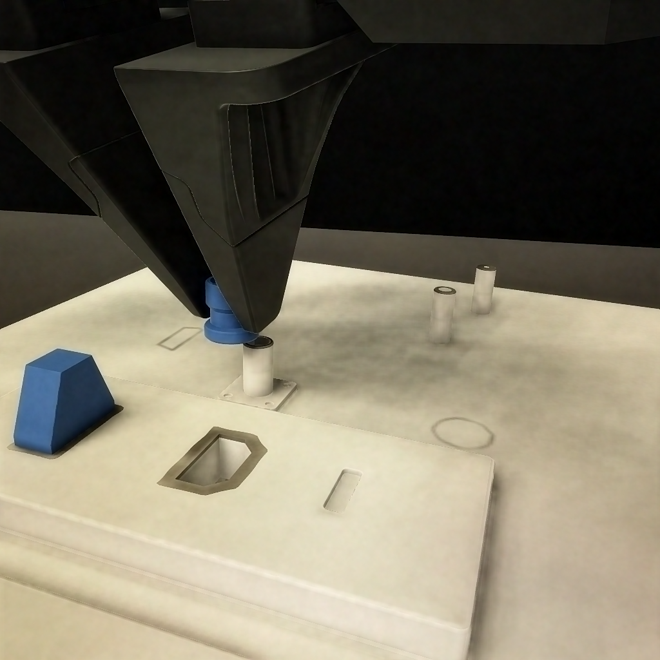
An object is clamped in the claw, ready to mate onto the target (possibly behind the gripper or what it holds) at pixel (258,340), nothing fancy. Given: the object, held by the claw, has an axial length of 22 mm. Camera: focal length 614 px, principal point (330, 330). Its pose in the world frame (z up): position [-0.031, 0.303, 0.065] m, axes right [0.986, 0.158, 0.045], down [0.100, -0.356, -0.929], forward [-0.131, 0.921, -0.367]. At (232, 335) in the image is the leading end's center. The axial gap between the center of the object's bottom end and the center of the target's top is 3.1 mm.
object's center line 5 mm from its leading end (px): (231, 317)
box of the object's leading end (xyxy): [204, 325, 259, 345]
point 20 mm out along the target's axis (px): (258, 270)
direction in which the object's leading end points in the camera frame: [-0.05, 0.94, 0.34]
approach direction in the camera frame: [-0.05, 0.93, 0.37]
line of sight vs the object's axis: 69 degrees
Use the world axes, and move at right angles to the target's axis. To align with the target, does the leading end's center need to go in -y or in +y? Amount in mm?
5.2 mm +y
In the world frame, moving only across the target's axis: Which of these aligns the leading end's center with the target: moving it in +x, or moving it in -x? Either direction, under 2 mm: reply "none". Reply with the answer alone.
+x
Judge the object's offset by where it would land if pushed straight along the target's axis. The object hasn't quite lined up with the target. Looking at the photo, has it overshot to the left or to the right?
It has overshot to the left.
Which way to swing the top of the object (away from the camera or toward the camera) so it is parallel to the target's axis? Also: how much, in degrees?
2 degrees toward
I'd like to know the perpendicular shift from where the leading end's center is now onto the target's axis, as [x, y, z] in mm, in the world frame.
[5.7, 5.2, 0.0]
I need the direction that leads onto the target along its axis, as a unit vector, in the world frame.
[0.00, 0.00, -1.00]
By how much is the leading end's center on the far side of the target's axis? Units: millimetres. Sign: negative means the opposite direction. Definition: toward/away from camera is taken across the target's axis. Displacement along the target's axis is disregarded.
-3.3
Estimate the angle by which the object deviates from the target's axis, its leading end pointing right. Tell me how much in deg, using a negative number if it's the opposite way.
0
